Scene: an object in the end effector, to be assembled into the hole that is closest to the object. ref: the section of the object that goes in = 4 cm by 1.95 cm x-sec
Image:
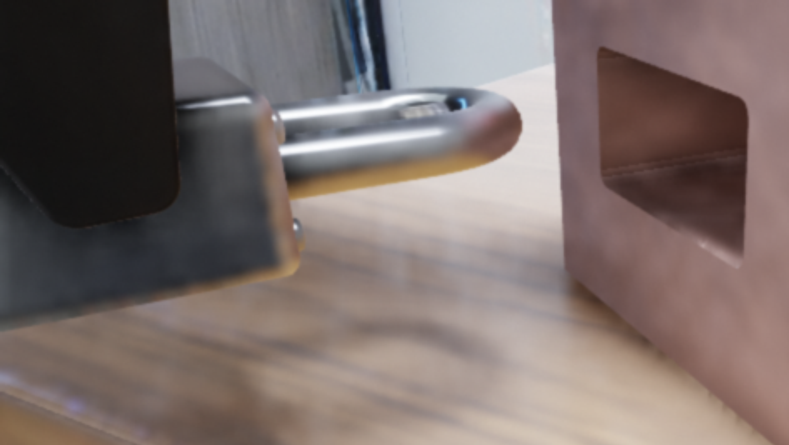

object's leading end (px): [513, 115]
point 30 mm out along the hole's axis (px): [449, 181]
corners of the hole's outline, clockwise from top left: [596, 44], [749, 100], [742, 272], [600, 183]
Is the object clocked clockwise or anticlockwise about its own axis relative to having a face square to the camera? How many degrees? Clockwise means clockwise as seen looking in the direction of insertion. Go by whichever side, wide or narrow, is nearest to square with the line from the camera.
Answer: 11° clockwise
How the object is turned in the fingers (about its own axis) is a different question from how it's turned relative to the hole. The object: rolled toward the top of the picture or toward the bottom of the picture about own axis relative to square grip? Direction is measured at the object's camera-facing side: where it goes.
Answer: down
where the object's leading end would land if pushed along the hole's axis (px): [635, 99]
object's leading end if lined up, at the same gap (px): [539, 167]
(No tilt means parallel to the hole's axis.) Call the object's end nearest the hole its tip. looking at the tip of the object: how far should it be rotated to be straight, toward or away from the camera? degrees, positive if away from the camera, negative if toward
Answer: -2°
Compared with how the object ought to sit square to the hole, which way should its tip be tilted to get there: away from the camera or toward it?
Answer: Toward it
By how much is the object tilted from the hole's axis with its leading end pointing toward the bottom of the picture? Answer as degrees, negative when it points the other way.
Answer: -1
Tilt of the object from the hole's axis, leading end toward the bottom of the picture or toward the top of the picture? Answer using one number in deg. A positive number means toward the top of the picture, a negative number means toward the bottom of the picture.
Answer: 1
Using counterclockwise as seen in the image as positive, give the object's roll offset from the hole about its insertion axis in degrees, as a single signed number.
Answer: 4
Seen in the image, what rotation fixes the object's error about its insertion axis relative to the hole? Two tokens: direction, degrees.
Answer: clockwise 4
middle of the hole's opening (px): [663, 148]
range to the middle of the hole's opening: 13.9 cm
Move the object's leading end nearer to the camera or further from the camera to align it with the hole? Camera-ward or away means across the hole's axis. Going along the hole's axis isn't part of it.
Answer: nearer
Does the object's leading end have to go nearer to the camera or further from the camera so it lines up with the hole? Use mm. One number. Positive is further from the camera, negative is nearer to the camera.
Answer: -6.7
